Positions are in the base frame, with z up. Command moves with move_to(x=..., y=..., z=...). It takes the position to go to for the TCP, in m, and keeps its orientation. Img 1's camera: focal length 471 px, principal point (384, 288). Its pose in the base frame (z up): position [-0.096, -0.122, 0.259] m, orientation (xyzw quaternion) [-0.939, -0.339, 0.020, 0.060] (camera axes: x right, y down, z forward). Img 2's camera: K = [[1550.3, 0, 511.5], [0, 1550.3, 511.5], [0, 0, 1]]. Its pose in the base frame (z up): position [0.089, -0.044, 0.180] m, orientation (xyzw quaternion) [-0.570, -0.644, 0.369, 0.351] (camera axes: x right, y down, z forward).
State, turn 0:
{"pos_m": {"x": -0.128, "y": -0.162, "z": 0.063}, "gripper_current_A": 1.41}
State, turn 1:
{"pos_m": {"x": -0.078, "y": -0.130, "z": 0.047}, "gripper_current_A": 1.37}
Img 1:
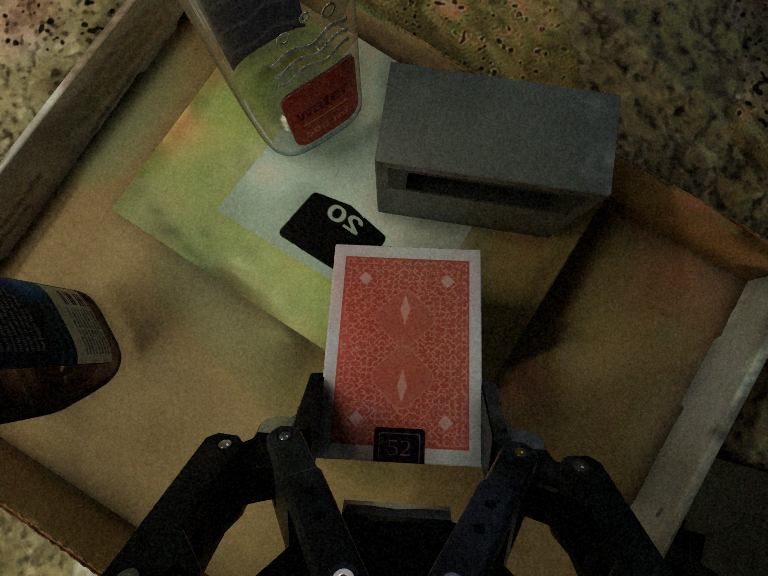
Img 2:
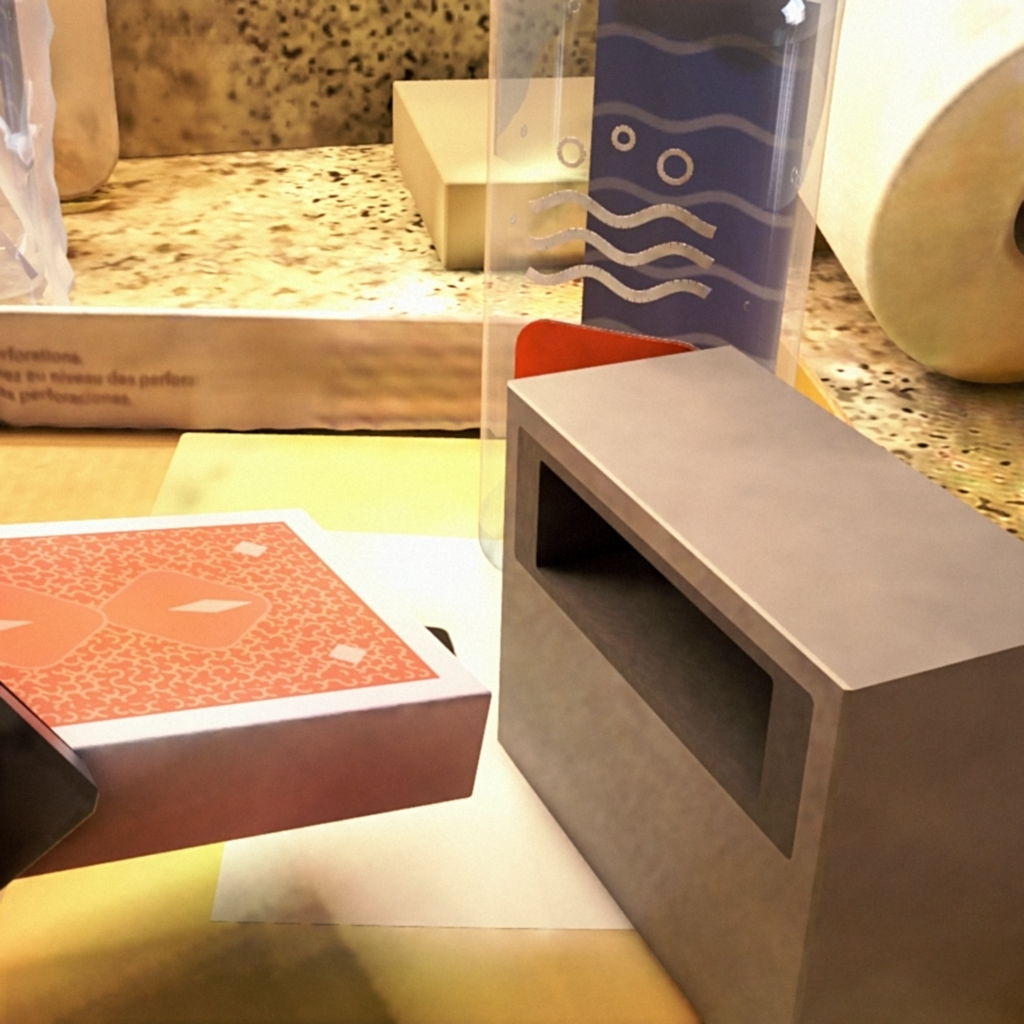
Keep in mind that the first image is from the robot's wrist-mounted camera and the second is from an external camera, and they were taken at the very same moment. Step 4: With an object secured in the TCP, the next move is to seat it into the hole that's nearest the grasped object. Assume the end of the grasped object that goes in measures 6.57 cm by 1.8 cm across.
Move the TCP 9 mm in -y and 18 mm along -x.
move_to(x=-0.096, y=-0.139, z=0.047)
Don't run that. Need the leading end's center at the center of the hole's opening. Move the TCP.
move_to(x=-0.069, y=-0.090, z=0.061)
